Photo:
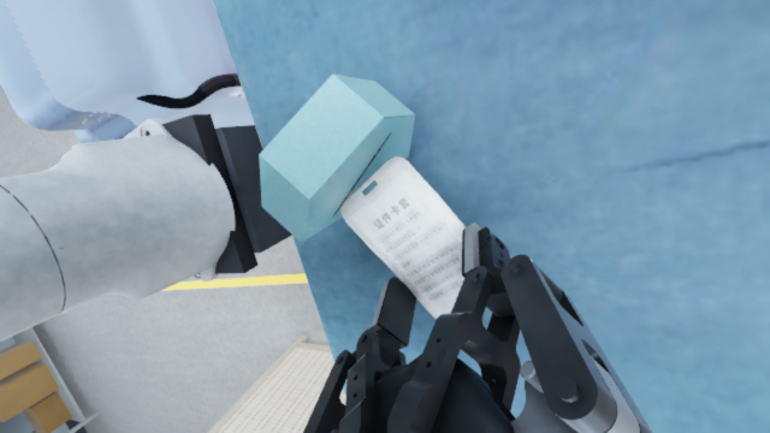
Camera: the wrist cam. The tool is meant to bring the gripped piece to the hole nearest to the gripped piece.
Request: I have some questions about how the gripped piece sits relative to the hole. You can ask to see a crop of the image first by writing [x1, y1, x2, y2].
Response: [300, 90, 540, 330]
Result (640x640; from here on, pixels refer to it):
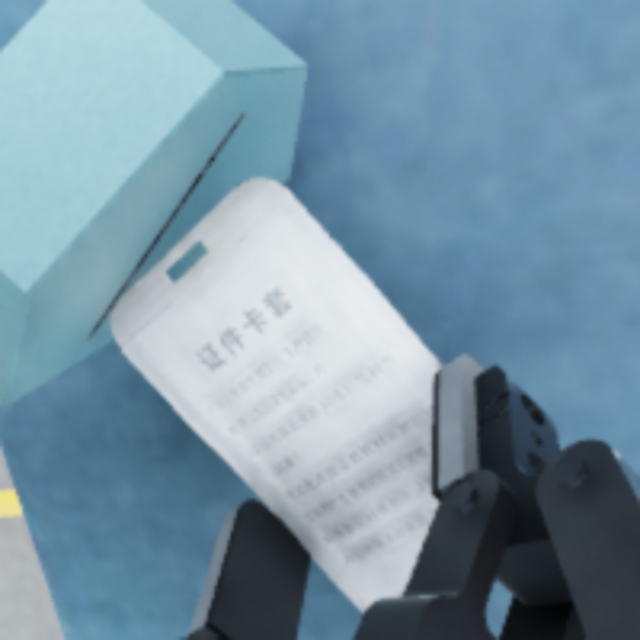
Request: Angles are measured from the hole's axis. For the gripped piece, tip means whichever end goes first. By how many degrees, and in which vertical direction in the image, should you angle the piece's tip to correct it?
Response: 6° down
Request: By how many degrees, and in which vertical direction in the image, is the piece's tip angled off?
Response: 6° up
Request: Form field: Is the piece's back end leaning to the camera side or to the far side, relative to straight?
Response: The back end leans 8° to the far side.
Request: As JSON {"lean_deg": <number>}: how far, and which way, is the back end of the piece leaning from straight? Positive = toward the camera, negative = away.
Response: {"lean_deg": -8}
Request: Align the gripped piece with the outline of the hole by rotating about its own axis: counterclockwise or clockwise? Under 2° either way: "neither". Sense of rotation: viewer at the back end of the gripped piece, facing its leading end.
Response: clockwise
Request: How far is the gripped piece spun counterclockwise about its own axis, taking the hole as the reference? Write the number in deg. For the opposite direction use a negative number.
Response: 4
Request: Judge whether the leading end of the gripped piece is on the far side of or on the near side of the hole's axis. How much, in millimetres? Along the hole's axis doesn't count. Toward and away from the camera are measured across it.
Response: Can't tell exactly from this view: somewhere between 2.0 mm to the near side and 11.0 mm to the far side. I'd look again from closer, or from another side.
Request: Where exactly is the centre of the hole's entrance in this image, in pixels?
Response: (159, 236)
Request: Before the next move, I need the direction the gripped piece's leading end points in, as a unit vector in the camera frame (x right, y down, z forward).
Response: [-0.67, -0.74, -0.06]
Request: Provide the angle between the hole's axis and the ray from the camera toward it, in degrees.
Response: 77°
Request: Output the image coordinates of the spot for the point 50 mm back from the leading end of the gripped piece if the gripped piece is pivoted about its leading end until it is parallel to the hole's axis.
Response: (349, 403)
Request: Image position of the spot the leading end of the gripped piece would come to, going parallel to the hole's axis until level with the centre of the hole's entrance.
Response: (159, 236)
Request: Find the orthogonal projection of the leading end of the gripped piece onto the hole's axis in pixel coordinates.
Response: (172, 247)
